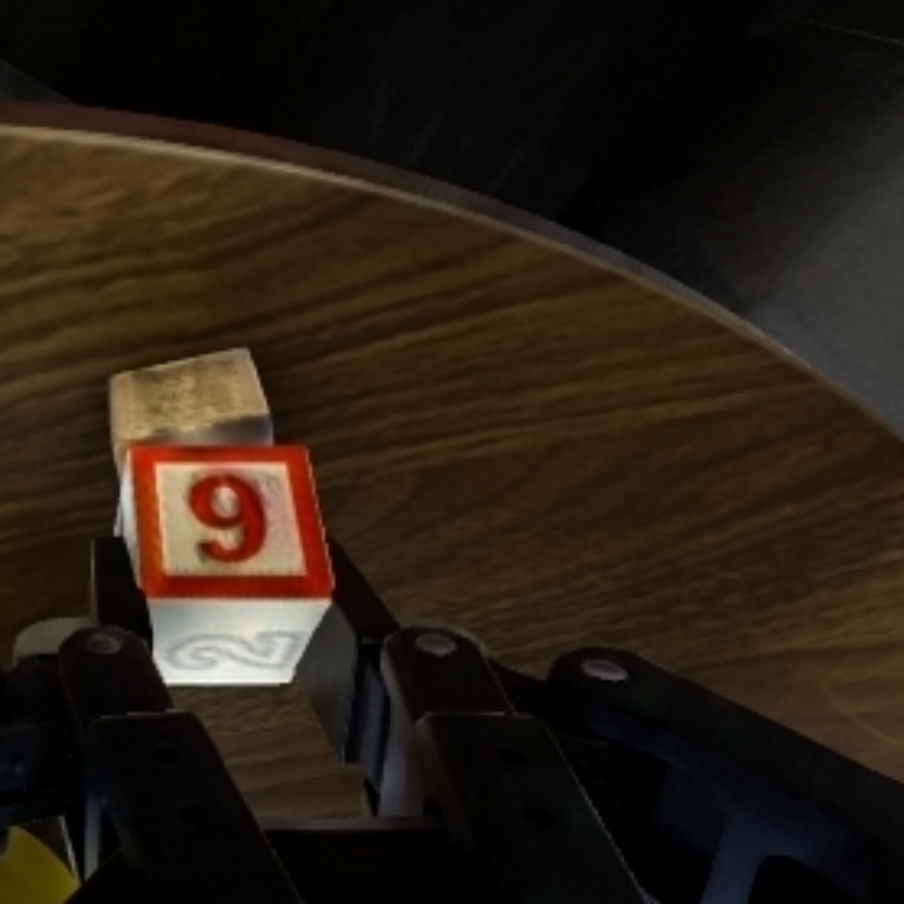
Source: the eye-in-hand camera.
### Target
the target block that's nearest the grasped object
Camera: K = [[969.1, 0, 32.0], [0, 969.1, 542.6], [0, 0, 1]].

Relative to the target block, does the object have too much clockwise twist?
Yes.
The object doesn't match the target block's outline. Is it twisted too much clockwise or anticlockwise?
clockwise
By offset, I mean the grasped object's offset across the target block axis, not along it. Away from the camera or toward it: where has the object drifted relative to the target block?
Toward it
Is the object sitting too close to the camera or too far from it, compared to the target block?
Too close
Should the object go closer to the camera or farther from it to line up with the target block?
Farther
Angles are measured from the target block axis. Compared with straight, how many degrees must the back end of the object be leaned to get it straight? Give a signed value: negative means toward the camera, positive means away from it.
-21°
